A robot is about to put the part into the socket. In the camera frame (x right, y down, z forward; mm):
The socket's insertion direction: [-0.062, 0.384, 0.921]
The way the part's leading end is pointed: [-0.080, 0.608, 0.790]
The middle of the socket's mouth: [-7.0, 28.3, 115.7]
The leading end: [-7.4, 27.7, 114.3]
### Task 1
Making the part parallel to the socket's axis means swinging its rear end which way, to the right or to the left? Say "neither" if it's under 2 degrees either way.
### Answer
neither

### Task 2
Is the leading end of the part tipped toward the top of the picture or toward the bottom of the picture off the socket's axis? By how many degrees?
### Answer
down, 15 degrees

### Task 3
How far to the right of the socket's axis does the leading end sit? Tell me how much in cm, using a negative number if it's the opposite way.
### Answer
-0.05
